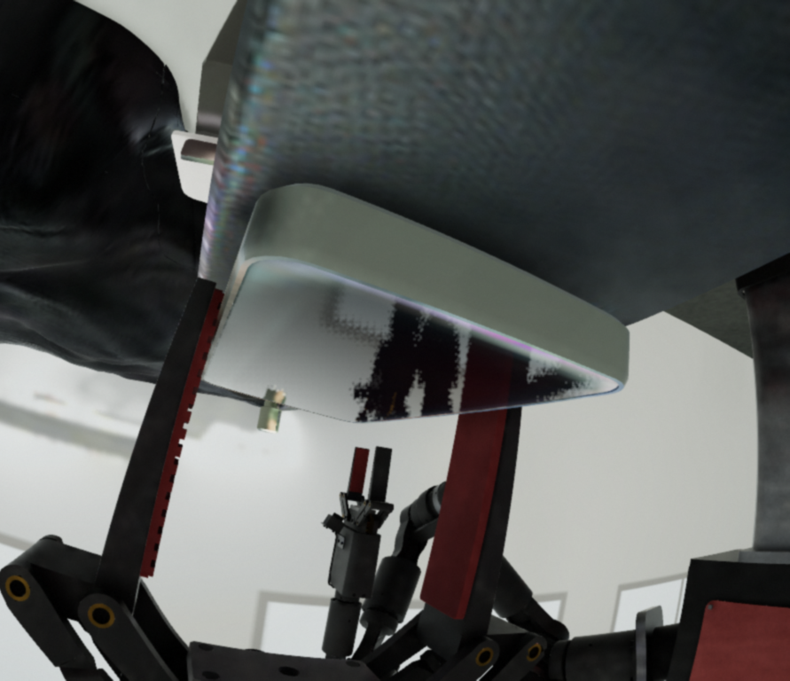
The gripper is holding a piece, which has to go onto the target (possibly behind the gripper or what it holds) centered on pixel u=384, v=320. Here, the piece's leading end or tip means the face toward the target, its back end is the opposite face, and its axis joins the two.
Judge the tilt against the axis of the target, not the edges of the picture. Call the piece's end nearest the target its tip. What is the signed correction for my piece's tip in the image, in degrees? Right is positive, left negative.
-4°

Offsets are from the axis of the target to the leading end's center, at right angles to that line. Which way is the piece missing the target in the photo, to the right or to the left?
It's missing it to the left.
